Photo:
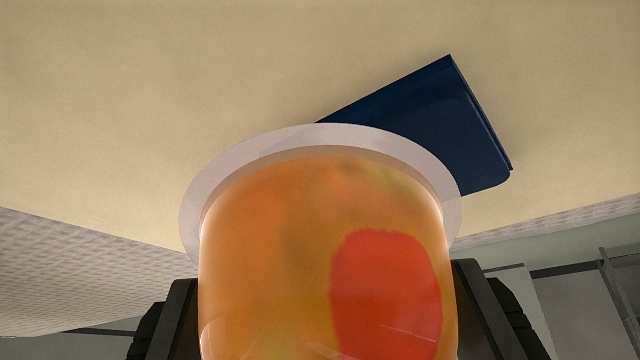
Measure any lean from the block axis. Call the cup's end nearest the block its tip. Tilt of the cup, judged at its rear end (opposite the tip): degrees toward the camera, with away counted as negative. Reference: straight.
18°
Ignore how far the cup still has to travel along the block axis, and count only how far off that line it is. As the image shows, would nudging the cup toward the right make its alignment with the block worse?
No
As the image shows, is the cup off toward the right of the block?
No
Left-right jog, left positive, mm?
-30.9 mm
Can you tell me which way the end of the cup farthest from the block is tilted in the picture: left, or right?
Right
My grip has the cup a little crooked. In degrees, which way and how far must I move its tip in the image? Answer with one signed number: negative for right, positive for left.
-3°
